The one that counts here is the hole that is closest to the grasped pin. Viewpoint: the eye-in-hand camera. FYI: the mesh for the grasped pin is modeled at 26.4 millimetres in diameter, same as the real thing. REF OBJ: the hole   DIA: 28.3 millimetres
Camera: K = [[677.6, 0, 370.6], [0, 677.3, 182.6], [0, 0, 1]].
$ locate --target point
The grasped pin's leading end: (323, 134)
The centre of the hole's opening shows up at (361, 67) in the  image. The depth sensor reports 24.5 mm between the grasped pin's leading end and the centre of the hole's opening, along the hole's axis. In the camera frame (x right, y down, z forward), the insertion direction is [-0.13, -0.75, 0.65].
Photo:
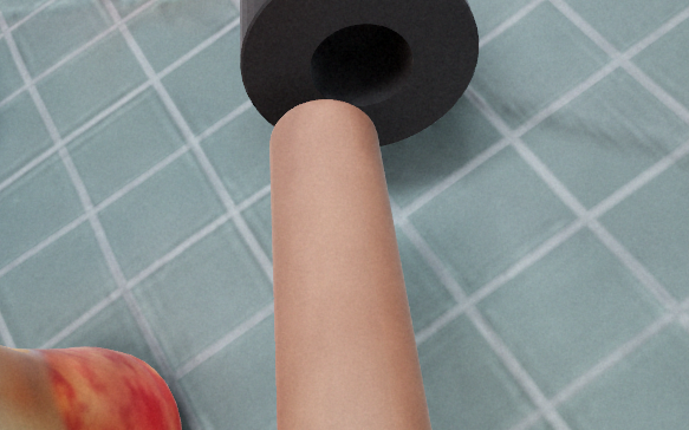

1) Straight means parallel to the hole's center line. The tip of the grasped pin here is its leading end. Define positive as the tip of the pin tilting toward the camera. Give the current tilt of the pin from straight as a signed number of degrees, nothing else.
-1.8

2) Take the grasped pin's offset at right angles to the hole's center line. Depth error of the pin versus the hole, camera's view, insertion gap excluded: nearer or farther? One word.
nearer

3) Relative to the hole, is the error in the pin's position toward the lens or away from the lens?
Toward the lens
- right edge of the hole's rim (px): (413, 59)
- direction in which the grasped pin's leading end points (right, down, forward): [-0.12, -0.73, 0.68]

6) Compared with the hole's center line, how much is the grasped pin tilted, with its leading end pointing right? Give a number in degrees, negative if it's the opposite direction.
0.5
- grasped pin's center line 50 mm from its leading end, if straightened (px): (344, 310)
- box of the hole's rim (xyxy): [310, 24, 413, 106]
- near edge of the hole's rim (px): (356, 24)
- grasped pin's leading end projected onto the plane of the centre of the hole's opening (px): (315, 71)
